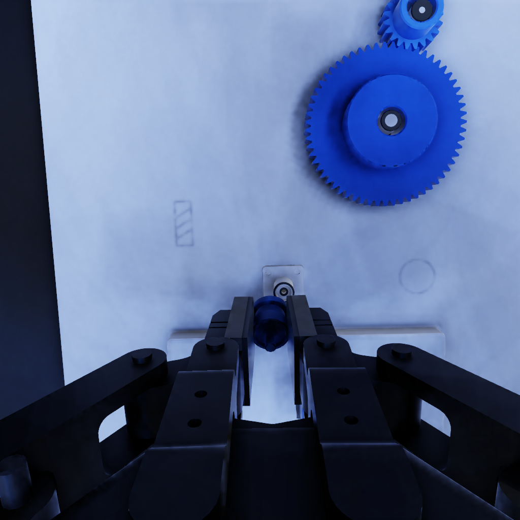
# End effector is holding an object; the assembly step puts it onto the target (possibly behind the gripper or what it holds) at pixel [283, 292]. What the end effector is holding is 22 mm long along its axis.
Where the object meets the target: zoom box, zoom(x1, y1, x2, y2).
zoom(200, 250, 320, 370)
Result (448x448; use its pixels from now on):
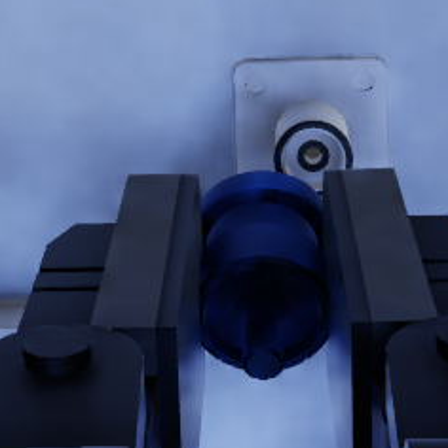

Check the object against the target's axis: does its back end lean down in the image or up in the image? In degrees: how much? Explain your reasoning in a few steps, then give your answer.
Leading end at (262, 228)
20 mm back along its center line: (262, 349)
If it were straight, that would be at (258, 279)
The difference has a component of 73.5 px down in the image
At about 10.6 px/mm, that's 73.5 / 10.6 = 6.9 mm
Its back end leans asin(6.9 / 20) = 20° that way, so its leading end points up in the image
So: 20° down

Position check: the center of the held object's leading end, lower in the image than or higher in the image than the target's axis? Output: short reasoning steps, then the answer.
Leading end at (262, 228), target at (313, 160)
Gap along the axis ≈ 5.5 mm
Pushed straight on, it lands at (262, 216)
Its miss has a component of 56.9 px down in the image
Scale that way ≈ 9.21 px/mm
Offset = 56.9 / 9.21 = 6.2 mm
So: lower

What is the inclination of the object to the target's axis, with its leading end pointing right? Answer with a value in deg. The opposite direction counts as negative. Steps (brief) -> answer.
Leading end at (262, 228)
20 mm back along its center line: (262, 349)
If it were straight, that would be at (258, 279)
The difference has a component of 4.7 px right
At about 10.93 px/mm, that's 4.7 / 10.93 = 0.4 mm
Its back end leans asin(0.4 / 20) = 1° that way, so its leading end points left
So: -1

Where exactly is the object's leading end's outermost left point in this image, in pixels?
(190, 228)

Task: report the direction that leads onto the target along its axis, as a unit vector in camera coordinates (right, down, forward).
[0.04, -0.12, 0.99]

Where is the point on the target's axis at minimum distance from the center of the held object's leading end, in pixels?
(314, 170)

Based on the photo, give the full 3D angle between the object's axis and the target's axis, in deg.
20
